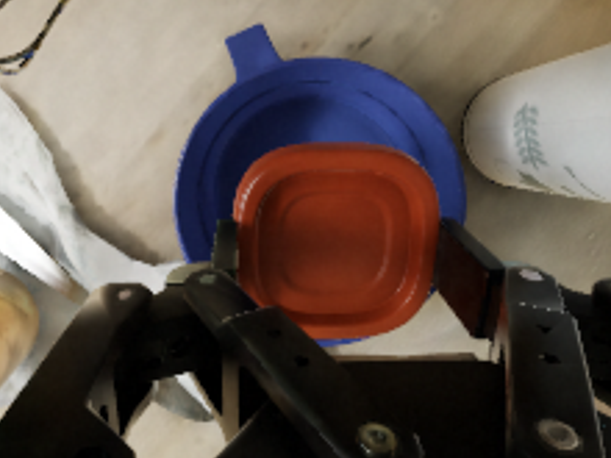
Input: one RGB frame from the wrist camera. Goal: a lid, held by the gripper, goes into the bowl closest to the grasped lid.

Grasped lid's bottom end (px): (332, 239)
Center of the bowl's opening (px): (315, 204)
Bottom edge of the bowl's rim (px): (314, 341)
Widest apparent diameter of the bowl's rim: 283 px
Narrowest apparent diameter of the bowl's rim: 275 px
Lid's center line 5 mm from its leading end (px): (335, 245)
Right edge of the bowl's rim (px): (461, 205)
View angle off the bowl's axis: 7 deg

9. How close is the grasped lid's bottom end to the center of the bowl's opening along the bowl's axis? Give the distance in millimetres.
Can't tell exactly when looking along the axis: probably 0 to 18 mm. A side view would help.
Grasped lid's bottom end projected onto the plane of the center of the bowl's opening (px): (329, 233)

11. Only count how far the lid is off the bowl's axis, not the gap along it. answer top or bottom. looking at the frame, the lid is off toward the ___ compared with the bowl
bottom

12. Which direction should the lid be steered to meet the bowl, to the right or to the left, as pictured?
It should be steered to the left.

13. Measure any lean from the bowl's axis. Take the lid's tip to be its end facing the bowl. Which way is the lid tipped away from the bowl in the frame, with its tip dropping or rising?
rising

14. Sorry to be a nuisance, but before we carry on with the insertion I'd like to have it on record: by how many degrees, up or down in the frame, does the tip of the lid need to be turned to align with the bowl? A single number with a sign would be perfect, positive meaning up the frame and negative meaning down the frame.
-12°

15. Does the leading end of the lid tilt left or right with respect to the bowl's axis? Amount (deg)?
6 deg left
